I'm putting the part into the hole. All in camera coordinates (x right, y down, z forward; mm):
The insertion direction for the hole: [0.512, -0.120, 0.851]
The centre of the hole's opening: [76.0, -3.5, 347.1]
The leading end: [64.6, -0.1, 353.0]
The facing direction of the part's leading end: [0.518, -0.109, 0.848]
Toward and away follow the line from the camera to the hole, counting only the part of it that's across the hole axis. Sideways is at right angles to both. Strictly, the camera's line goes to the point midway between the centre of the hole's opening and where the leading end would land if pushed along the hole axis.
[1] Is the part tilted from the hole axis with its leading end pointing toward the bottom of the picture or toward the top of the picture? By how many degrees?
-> down, 1°
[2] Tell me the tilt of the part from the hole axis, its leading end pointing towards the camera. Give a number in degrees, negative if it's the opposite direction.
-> 0
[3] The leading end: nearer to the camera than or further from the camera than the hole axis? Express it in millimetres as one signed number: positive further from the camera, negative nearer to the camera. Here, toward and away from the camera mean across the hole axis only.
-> +13
